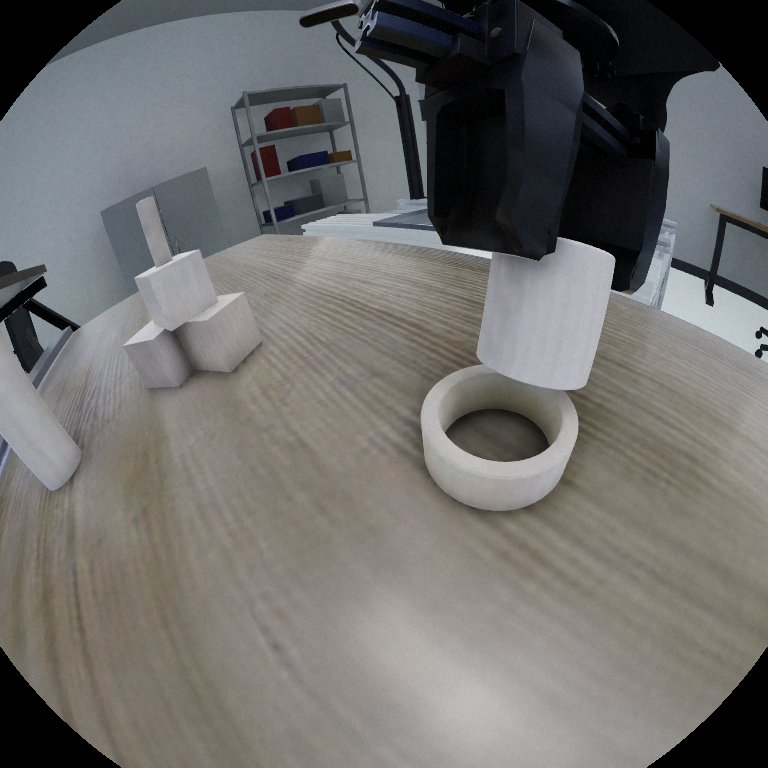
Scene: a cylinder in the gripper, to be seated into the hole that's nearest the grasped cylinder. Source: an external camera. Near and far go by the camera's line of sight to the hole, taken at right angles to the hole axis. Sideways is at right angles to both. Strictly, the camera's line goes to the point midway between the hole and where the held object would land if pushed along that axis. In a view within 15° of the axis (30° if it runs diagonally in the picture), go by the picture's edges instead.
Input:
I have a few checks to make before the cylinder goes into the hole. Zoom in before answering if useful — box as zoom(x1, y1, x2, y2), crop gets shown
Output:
zoom(380, 200, 690, 510)
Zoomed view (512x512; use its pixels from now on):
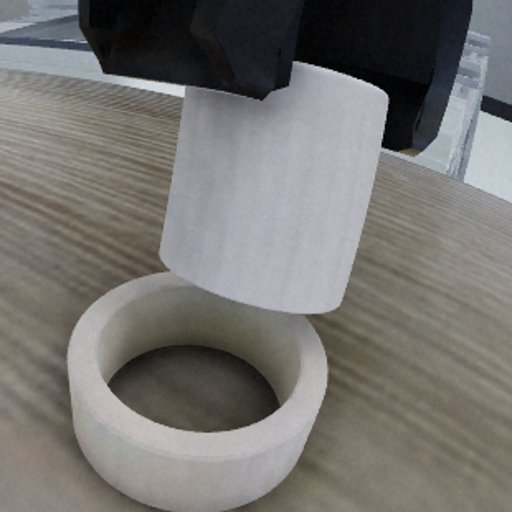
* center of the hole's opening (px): [200, 346]
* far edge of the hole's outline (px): [211, 284]
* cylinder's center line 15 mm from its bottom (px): [273, 174]
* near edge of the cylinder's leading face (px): [255, 307]
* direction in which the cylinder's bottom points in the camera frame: [-0.08, 0.91, 0.41]

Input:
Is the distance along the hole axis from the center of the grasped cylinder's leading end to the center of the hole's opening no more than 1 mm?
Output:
no
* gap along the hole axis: 9.6 mm
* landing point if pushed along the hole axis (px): [243, 321]
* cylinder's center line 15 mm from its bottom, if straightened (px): [262, 182]

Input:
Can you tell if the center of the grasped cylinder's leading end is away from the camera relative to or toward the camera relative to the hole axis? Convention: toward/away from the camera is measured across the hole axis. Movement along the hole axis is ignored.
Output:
away

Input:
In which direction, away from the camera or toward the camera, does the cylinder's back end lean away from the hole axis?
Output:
away

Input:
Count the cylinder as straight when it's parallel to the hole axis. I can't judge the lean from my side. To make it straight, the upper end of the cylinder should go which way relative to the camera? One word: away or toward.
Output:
toward

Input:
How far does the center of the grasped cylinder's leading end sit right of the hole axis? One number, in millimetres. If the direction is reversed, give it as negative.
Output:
6.2
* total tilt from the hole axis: 19 deg
